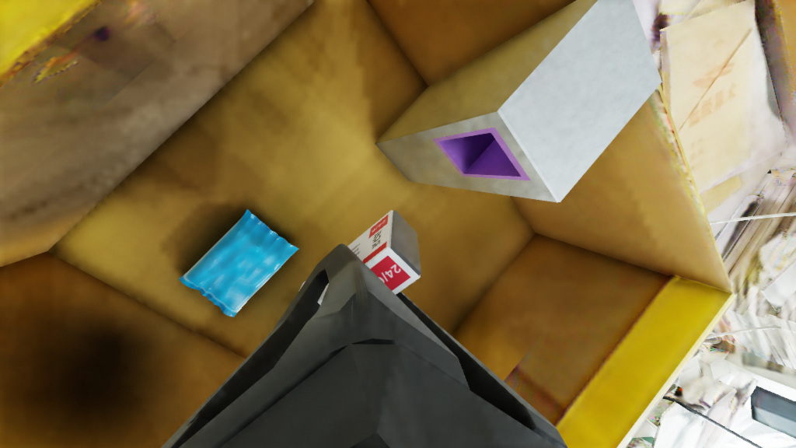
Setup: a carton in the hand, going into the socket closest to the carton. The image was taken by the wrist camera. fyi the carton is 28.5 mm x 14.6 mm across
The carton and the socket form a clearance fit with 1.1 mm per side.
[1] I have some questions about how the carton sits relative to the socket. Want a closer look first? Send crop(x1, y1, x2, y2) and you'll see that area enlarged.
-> crop(220, 0, 640, 420)
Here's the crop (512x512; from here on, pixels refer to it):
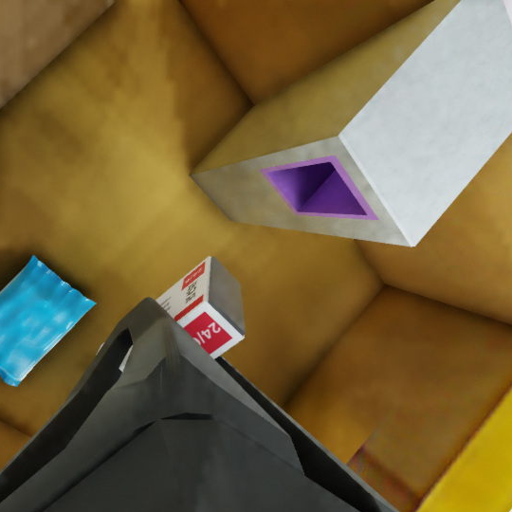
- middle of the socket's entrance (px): (310, 191)
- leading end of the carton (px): (228, 290)
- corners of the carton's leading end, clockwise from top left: (211, 253), (241, 284), (248, 336), (209, 298)
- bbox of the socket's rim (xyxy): [265, 161, 367, 215]
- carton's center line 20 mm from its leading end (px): (177, 329)
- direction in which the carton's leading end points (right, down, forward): [0.75, -0.60, -0.29]
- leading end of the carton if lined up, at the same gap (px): (225, 285)
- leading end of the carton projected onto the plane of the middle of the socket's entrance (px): (307, 202)
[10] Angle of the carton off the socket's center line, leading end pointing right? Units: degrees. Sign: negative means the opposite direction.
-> +10
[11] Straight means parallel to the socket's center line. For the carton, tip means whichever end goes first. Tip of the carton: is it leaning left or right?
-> Right.
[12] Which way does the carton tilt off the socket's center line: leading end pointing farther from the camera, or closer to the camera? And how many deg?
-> 22° closer
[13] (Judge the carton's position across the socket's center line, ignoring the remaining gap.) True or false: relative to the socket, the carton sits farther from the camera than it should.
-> True
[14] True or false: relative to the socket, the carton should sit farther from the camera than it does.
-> False
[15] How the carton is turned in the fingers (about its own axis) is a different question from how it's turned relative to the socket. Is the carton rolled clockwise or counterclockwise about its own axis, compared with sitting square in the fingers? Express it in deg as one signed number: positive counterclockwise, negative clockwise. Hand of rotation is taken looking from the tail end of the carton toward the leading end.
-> +8
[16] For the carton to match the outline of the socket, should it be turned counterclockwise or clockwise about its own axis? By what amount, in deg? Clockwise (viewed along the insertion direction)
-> 4° clockwise
